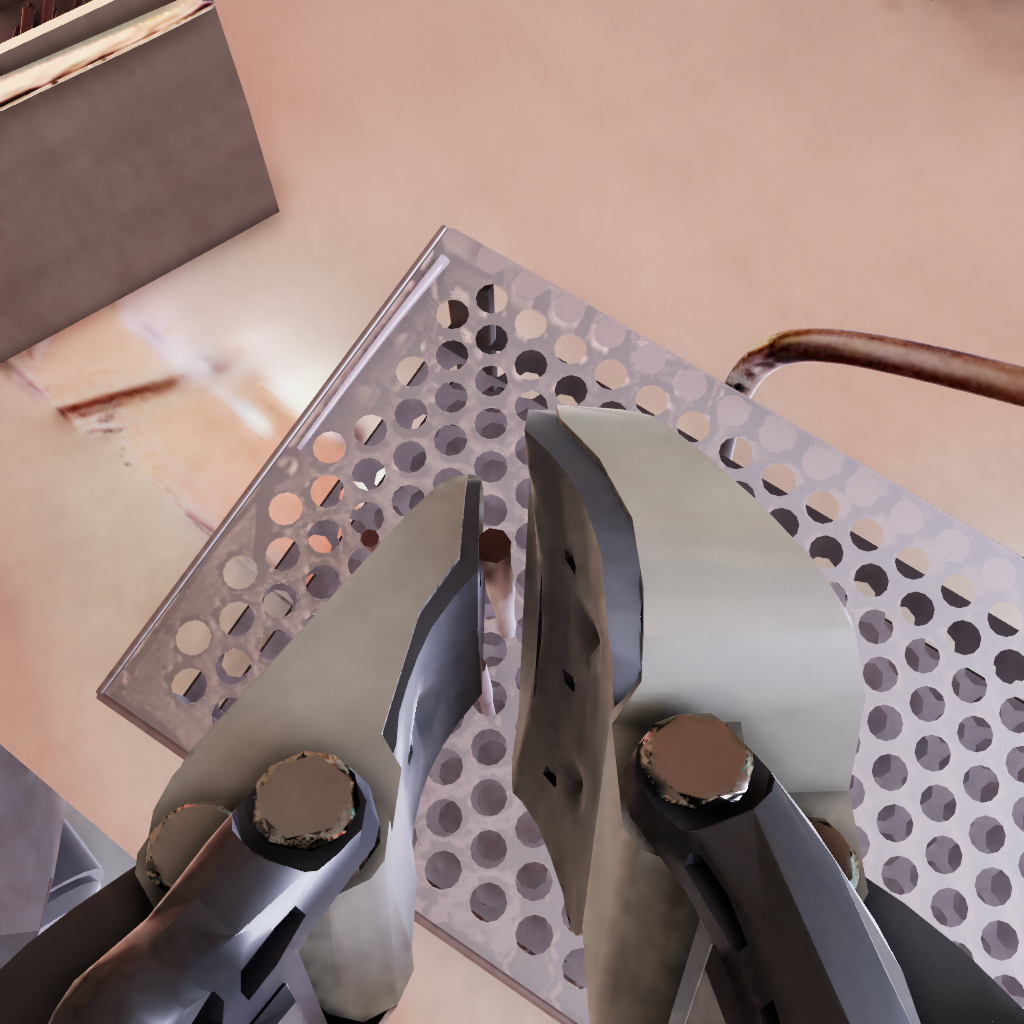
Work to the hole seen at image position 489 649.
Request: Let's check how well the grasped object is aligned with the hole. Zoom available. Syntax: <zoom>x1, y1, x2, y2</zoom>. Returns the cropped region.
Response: <zoom>430, 550, 570, 690</zoom>
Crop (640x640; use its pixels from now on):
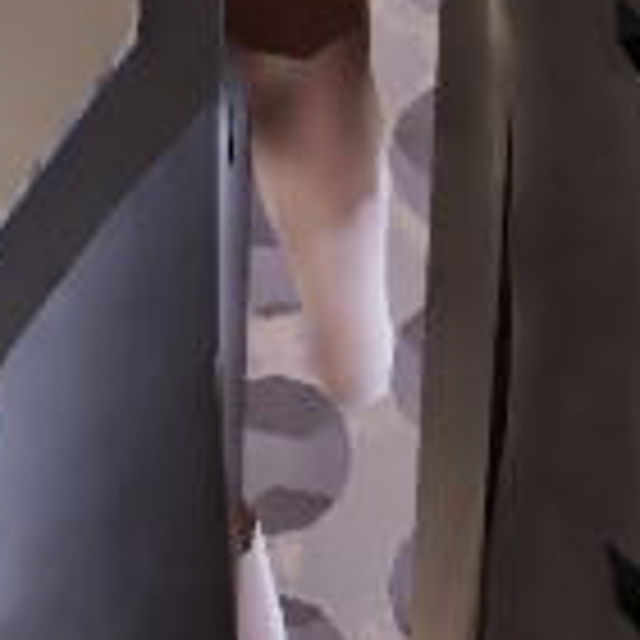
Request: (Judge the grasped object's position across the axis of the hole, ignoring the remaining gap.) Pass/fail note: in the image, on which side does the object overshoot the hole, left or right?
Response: Right
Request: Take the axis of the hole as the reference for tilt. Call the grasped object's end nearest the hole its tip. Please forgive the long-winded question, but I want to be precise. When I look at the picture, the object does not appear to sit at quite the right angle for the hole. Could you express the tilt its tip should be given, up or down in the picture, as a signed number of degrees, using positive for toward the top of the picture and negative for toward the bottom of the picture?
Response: -5.1°
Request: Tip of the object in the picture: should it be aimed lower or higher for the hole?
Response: lower
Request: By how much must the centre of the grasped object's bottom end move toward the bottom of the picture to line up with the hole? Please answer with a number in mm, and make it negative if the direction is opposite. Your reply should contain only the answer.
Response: 0
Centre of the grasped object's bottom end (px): (355, 372)
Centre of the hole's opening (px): (273, 455)
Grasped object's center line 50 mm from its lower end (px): (338, 269)
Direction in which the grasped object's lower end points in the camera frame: [0.01, 0.18, 0.98]
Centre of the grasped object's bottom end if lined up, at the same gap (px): (260, 377)
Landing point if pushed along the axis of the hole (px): (359, 451)
